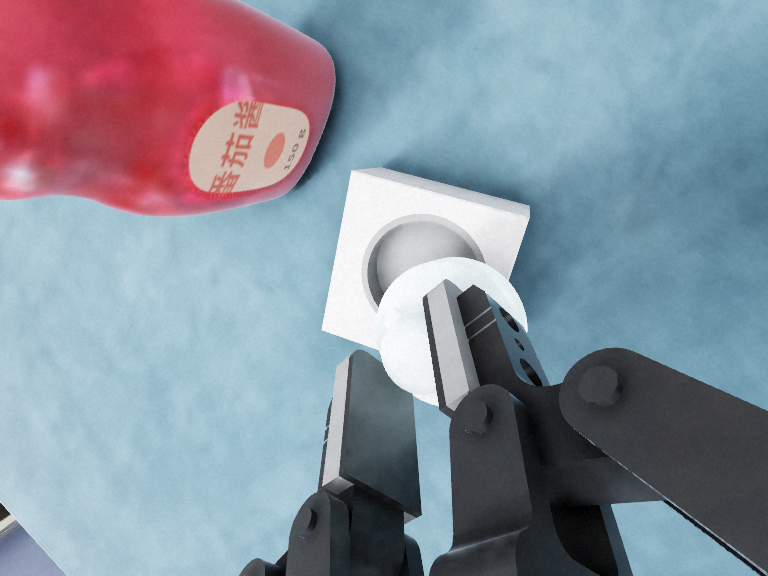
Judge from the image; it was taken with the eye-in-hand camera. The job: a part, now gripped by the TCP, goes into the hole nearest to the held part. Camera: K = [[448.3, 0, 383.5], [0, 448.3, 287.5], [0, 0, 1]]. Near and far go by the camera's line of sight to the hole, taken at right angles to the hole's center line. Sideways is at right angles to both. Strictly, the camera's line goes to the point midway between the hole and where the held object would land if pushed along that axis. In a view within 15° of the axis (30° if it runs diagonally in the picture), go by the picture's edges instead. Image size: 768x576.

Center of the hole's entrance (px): (421, 278)
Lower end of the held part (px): (456, 325)
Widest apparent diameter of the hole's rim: 116 px
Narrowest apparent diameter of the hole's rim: 109 px
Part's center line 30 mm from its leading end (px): (423, 351)
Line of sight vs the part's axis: 20°
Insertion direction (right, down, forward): [0.29, -0.28, 0.91]
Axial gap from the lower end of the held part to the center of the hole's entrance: 31.0 mm
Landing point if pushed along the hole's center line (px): (468, 295)

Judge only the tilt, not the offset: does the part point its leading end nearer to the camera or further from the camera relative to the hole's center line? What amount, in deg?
Further, 3°

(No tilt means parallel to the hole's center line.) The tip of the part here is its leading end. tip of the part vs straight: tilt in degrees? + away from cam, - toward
+3°

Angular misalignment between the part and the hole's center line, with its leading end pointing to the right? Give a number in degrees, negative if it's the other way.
10
